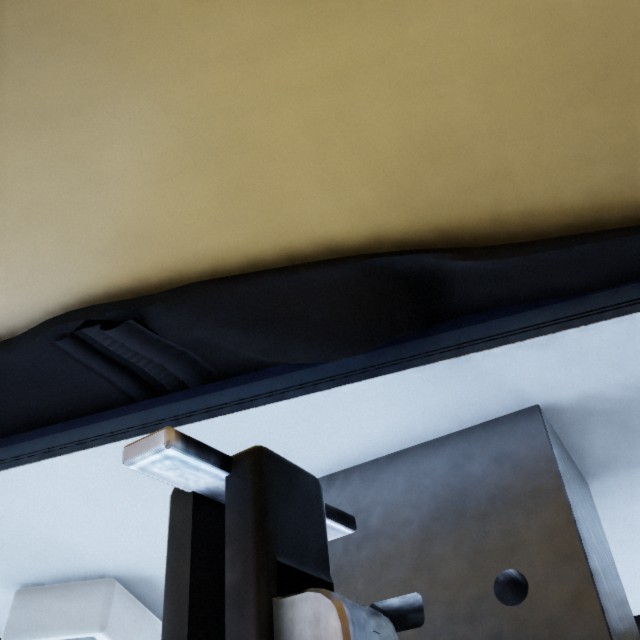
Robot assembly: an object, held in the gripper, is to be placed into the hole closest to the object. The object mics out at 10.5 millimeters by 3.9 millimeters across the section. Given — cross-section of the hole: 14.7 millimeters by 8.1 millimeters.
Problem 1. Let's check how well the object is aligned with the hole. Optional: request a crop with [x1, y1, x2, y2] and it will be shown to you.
[270, 440, 470, 640]
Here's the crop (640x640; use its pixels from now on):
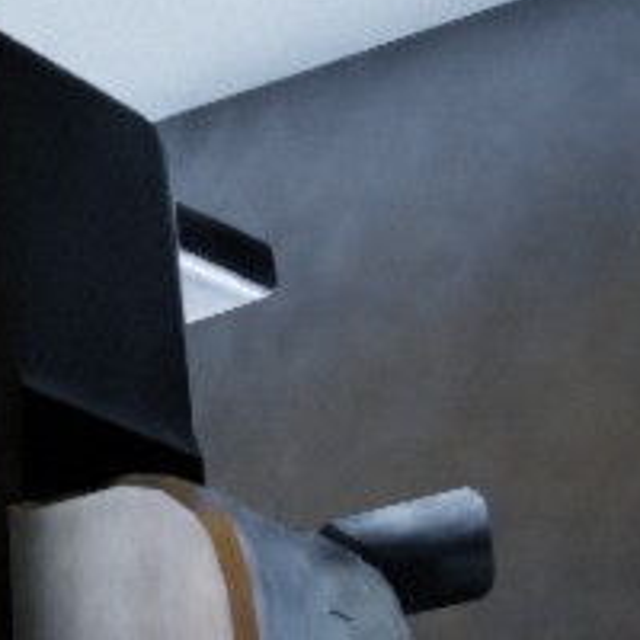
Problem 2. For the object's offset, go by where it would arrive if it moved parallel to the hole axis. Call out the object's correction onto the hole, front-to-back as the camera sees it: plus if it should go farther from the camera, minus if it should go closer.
-5.0 mm
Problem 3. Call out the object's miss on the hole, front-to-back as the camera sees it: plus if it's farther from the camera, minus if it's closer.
+5.0 mm
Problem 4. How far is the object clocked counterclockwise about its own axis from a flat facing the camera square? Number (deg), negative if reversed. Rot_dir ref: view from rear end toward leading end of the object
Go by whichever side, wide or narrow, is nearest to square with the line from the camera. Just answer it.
36
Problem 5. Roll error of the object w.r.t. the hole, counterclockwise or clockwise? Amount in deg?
Counterclockwise, 1 deg
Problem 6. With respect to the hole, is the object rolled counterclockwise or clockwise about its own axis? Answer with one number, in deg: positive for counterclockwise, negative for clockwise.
1
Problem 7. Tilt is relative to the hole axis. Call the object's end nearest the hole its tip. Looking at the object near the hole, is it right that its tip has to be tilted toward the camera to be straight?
Yes
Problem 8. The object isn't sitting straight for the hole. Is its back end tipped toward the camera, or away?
Toward
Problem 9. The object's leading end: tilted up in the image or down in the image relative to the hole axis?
Up
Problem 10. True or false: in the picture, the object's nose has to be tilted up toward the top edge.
False
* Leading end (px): (215,289)
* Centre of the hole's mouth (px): (402,559)
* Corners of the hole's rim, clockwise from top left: (313,525), (483,483), (498,595), (321,635)
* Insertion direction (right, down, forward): [0.52, 0.57, 0.63]
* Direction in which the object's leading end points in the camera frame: [0.54, 0.46, 0.70]
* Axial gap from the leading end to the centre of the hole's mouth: 30.0 mm
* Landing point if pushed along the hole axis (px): (408,431)
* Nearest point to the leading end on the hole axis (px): (200,428)
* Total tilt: 8 deg
